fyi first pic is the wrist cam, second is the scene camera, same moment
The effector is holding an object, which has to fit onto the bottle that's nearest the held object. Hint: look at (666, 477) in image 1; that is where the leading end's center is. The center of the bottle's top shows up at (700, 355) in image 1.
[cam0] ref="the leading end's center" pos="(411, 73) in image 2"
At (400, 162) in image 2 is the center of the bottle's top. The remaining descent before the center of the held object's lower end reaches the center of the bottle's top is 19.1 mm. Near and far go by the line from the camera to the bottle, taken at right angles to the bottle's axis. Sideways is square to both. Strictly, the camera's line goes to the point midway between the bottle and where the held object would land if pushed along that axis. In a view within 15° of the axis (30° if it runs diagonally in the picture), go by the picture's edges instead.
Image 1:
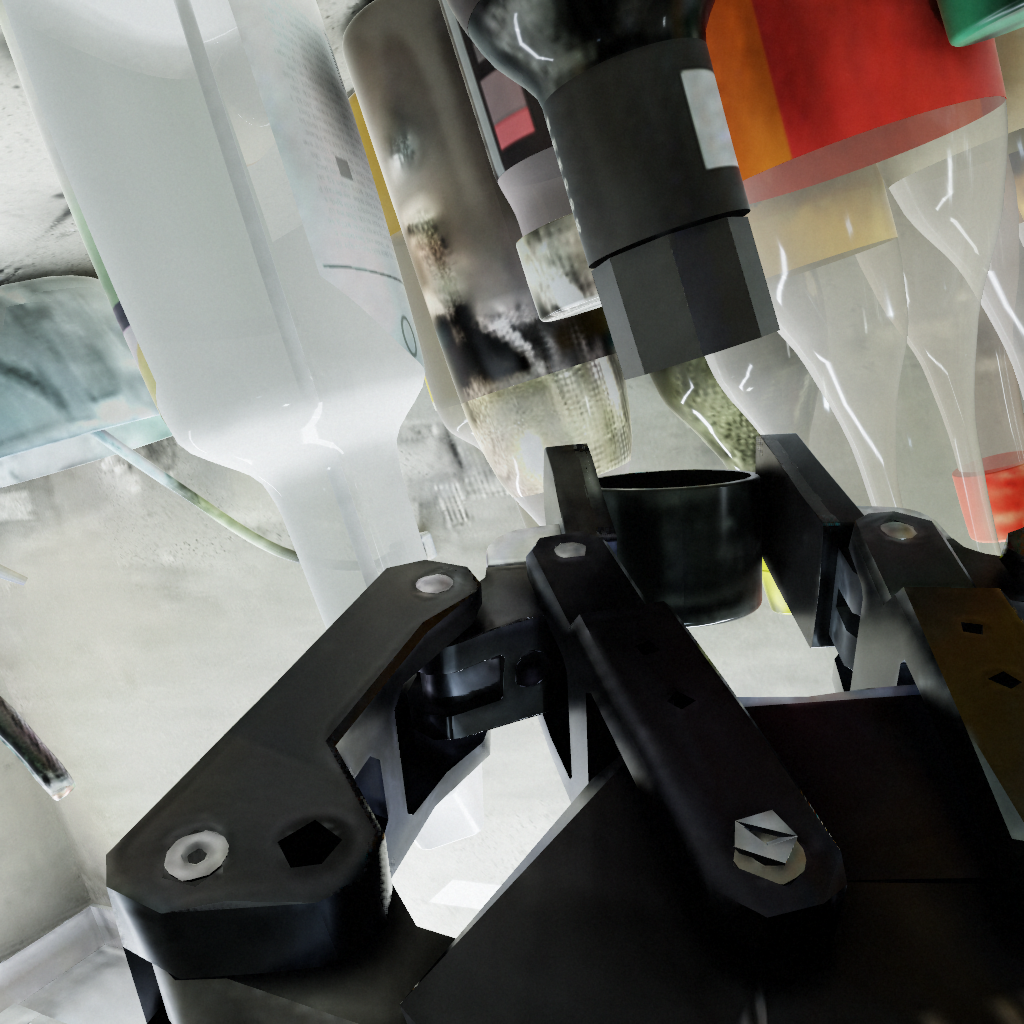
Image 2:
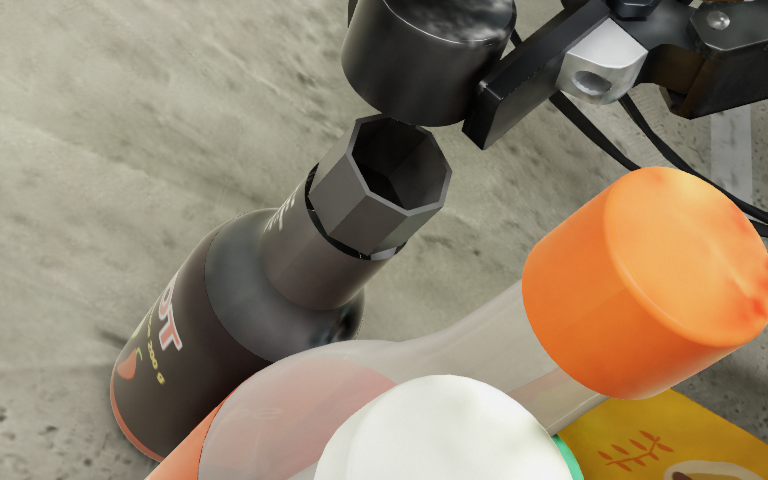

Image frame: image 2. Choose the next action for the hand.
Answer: Tilt the object's rear end 14 degrees right and 2 degrees to the near side, pivoting on its leading end. Shift the object 11.8 mm right and 4.3 mm to the near side. Then push it straight on.
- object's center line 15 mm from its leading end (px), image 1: (670, 558)
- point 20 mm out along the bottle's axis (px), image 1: (731, 460)
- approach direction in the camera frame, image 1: [-0.31, -0.94, -0.11]
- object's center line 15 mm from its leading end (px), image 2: (433, 23)
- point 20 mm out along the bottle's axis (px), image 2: (443, 117)
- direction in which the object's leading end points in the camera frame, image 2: [-0.30, 0.62, 0.73]
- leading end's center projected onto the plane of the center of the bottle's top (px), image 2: (371, 118)
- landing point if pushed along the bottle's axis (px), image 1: (635, 377)
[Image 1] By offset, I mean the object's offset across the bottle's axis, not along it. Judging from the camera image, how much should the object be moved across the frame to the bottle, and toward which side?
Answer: 12.1 mm toward the right
